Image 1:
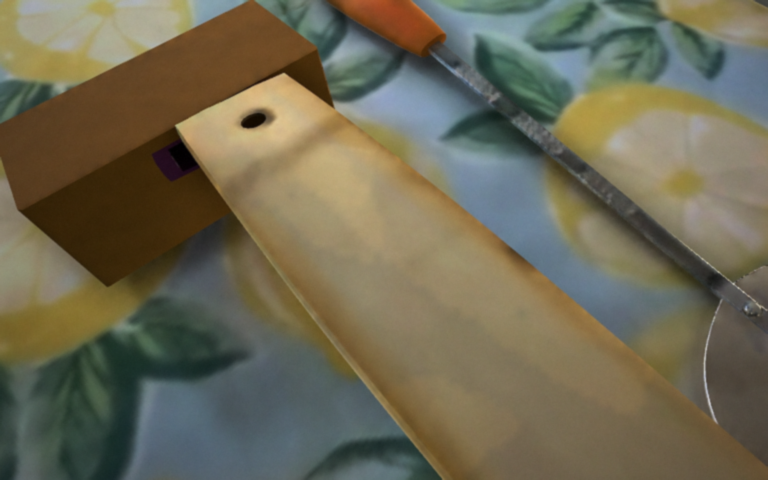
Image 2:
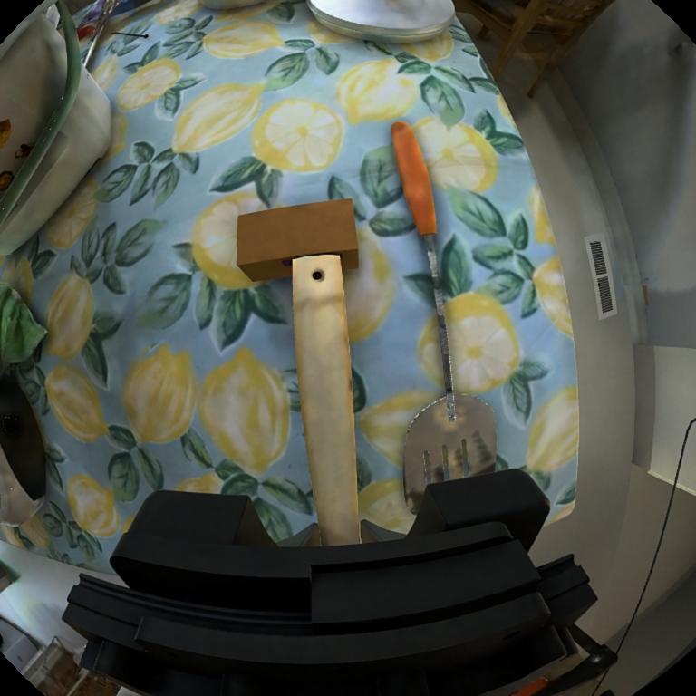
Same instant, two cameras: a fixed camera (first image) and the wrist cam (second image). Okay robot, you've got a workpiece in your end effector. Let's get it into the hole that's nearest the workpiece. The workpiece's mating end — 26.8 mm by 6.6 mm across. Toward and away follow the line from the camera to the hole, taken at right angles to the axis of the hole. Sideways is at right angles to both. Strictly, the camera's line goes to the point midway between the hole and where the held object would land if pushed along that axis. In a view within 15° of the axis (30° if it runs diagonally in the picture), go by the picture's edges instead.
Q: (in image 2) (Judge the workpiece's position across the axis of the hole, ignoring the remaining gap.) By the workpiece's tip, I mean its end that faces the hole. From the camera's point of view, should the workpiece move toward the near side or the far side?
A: Toward the far side.
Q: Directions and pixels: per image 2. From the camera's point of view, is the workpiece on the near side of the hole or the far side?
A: The near side.
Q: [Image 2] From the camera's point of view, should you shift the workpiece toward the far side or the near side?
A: The far side
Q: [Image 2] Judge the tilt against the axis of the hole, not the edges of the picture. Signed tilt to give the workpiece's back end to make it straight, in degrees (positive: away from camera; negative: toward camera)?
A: +4°
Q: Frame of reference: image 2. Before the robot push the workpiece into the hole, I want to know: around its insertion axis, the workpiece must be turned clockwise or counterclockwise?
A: Counterclockwise
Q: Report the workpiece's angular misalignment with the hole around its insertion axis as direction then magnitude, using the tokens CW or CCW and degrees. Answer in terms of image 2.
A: CW 3
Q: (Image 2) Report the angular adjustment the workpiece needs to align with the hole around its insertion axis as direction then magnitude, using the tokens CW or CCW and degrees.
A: CCW 3
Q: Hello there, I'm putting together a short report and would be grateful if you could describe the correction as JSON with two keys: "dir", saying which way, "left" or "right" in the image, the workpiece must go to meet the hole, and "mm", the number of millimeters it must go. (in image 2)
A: {"dir": "left", "mm": 1.7}
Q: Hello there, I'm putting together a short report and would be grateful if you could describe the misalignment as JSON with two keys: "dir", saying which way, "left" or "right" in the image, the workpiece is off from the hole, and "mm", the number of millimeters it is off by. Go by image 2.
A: {"dir": "right", "mm": 1.7}
